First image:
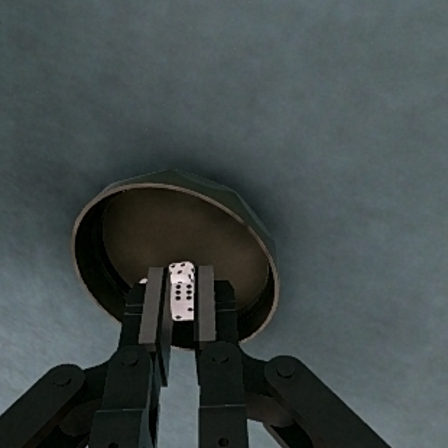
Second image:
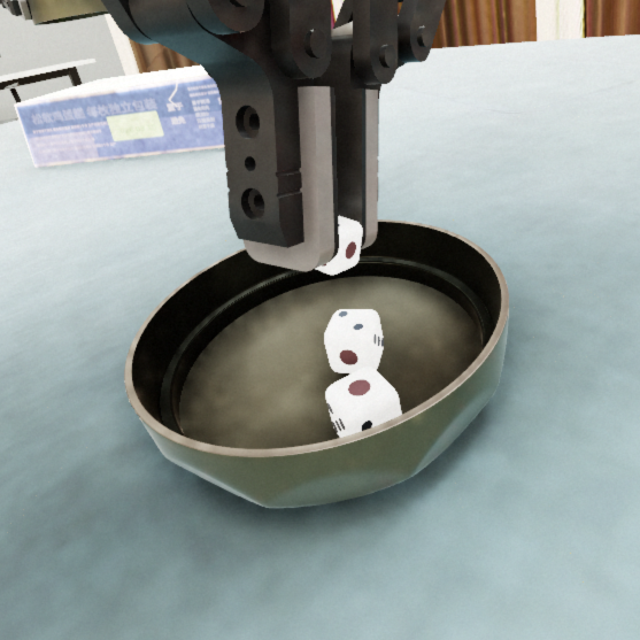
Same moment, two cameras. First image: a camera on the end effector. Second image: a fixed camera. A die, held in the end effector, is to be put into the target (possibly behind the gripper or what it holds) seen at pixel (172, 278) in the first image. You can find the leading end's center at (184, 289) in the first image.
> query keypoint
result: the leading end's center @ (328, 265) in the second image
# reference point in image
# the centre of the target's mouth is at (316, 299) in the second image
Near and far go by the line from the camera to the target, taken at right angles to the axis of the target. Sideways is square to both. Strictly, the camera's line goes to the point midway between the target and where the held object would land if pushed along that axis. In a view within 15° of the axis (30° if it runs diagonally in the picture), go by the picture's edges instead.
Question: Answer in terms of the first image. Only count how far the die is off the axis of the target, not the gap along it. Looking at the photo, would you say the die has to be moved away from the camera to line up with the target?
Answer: Yes
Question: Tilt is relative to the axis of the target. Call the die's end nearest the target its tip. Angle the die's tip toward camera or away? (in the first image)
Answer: away
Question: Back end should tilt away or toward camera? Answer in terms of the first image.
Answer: toward
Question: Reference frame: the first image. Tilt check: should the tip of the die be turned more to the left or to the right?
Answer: right
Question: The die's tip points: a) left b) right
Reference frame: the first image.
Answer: a
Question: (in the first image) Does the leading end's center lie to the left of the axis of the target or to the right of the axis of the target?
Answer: right
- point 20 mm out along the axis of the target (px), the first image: (155, 314)
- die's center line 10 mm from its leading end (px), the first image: (184, 311)
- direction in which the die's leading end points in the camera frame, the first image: [-0.04, -0.79, 0.61]
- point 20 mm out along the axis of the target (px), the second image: (296, 219)
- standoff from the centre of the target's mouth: 5.1 mm
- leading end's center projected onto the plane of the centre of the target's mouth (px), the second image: (332, 284)
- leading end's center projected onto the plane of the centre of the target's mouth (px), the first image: (188, 280)
